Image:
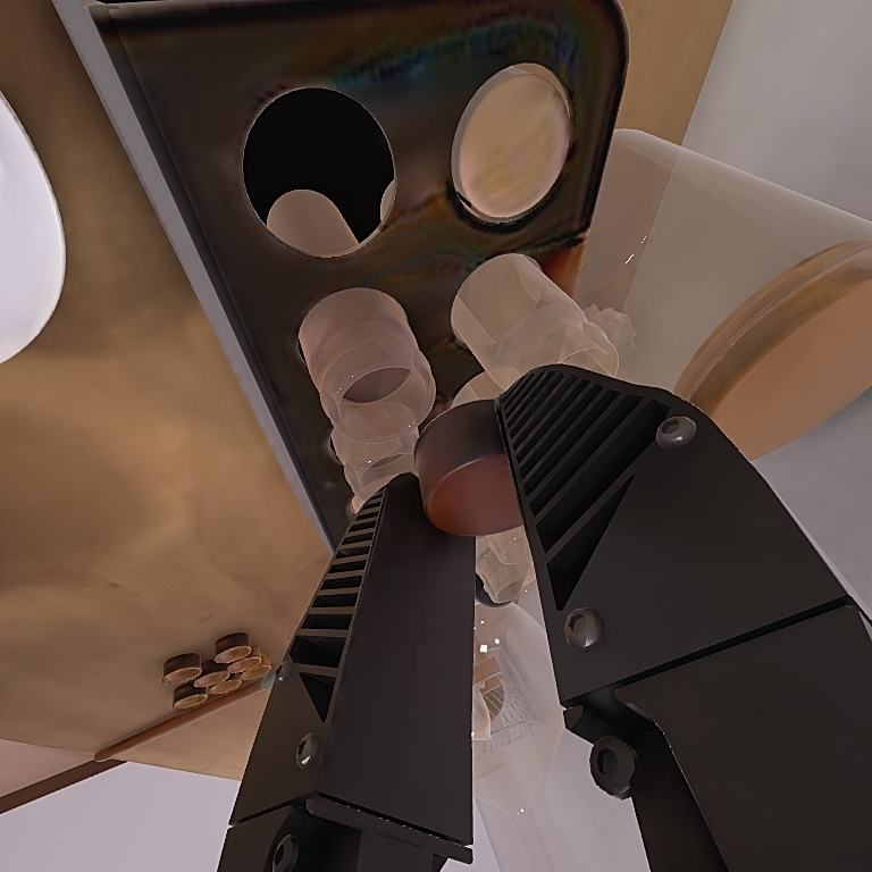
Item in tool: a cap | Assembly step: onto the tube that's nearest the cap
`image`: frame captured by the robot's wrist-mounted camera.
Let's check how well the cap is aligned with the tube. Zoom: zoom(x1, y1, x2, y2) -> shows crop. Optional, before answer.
zoom(210, 320, 620, 730)
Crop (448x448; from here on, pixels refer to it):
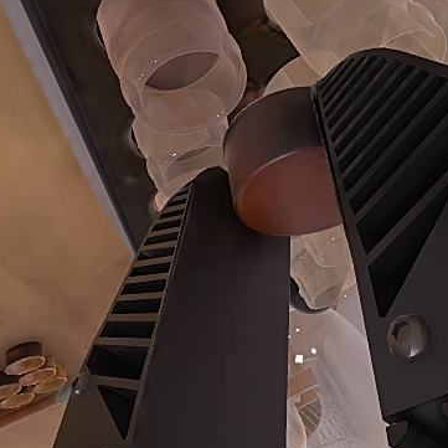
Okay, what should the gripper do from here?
Tilt the cap's rear end 12.0 deg right and 5.6 deg away from the camera, pivoting on its leading end. Move the cap 14.8 mm left and 10.8 mm toward the camera. Then push it straight on.
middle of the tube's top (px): [192, 94]
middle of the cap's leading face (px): [294, 139]
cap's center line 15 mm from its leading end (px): [311, 197]
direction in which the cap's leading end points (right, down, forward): [-0.15, -0.72, 0.68]
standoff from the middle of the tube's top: 15.4 mm
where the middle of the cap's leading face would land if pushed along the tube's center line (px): [266, 92]
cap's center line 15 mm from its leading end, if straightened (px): [327, 194]
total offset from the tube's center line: 18.3 mm
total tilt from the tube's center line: 13.2 deg
